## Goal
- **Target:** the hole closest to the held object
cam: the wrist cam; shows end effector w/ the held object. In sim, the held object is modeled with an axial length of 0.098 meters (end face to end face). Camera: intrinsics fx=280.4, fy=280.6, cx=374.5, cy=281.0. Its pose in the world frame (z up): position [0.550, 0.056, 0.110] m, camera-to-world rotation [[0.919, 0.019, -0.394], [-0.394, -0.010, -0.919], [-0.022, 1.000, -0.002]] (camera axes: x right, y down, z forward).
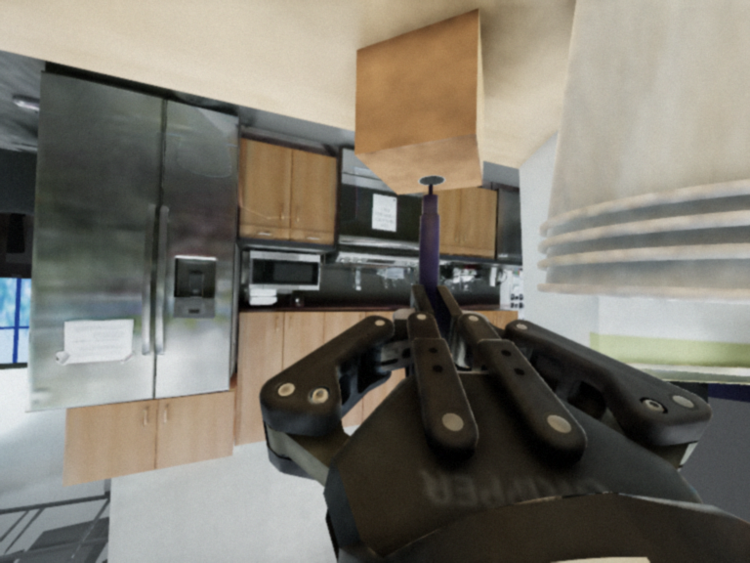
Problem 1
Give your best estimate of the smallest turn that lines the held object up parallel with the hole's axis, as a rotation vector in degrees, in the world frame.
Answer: [1, 0, 0]

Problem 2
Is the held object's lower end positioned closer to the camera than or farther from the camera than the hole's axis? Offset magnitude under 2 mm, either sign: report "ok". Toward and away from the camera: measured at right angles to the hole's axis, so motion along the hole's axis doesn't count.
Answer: farther

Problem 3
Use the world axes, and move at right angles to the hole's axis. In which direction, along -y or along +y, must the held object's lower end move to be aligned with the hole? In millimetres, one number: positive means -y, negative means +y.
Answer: -3.1

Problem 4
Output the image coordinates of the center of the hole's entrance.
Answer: [431, 180]

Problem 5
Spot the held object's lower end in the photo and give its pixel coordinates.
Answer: [430, 184]

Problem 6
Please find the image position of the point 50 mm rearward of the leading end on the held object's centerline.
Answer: [428, 268]

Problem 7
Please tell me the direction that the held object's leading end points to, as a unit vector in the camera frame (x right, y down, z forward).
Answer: [0.03, -1.00, 0.02]

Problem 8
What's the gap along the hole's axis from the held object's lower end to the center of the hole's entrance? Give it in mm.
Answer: 0.7 mm

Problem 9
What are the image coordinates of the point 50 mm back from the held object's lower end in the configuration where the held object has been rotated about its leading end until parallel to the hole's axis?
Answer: [428, 268]

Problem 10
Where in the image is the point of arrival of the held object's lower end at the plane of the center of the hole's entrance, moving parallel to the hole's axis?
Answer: [430, 182]
